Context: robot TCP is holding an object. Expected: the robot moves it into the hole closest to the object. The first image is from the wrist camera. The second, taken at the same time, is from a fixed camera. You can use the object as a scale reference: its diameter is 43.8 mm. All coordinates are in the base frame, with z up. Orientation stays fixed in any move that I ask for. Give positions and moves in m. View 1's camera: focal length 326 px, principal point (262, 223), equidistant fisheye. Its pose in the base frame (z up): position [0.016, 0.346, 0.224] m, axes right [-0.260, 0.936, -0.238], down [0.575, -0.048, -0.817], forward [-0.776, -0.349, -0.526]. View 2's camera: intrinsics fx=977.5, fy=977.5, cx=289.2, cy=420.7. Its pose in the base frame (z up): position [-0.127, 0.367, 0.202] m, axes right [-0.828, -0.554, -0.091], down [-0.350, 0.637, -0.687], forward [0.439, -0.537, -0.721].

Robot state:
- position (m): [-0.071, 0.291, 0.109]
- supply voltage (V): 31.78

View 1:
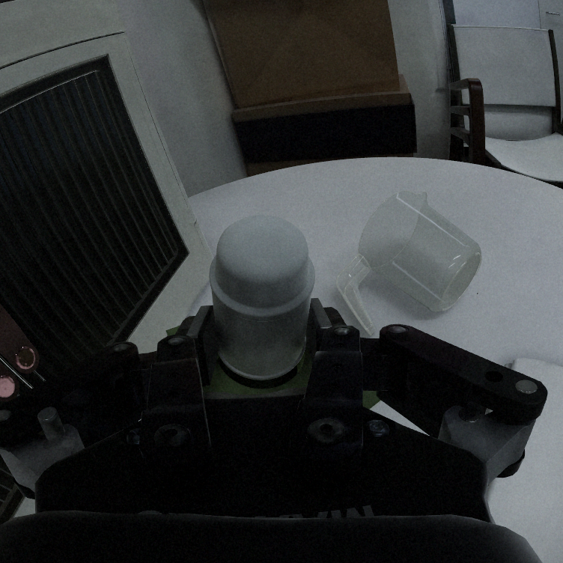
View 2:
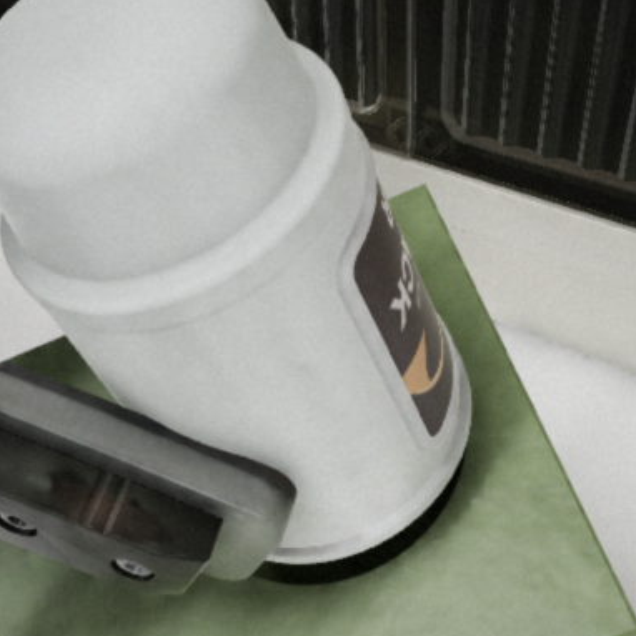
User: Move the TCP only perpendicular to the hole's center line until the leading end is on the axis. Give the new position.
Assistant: [-0.069, 0.292, 0.109]
